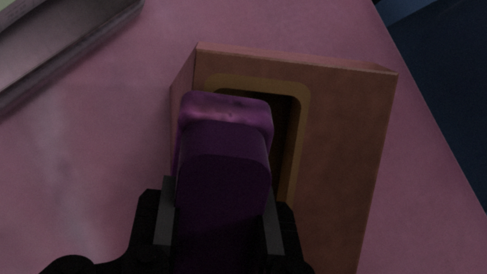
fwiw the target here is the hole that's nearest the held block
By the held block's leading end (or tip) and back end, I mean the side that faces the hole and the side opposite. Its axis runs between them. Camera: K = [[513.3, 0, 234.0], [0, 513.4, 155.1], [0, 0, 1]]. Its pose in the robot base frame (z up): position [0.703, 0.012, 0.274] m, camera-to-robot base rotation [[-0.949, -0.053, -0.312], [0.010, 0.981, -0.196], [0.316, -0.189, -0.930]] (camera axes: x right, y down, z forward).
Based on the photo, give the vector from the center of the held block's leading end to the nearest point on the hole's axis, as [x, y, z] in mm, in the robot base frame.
[-13.3, 4.7, 1.3]
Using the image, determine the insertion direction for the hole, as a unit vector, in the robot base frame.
[-0.25, -0.48, -0.84]
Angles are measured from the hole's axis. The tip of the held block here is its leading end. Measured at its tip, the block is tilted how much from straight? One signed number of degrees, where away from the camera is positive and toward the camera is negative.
-14°
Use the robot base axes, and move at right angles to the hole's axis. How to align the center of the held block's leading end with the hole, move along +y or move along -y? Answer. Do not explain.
+y
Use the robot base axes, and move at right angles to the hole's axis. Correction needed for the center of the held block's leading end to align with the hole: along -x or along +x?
-x
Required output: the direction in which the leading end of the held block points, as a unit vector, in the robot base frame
[-0.19, -0.68, -0.71]
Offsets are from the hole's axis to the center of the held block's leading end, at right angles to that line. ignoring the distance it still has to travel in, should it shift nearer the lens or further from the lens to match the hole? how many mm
further from the lens, 6.4 mm
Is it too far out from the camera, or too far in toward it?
Too far in toward the camera, 6.4 mm.
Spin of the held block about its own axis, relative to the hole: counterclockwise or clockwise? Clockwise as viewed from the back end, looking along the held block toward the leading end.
clockwise
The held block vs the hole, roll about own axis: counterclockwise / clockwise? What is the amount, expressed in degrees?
clockwise, 2 degrees
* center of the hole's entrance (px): [246, 171]
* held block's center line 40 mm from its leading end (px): [216, 234]
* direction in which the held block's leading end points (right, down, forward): [-0.05, -0.52, 0.85]
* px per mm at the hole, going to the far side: 2.3
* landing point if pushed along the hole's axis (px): [214, 159]
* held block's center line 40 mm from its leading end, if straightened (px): [214, 207]
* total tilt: 14 degrees
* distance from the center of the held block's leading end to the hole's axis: 14.1 mm
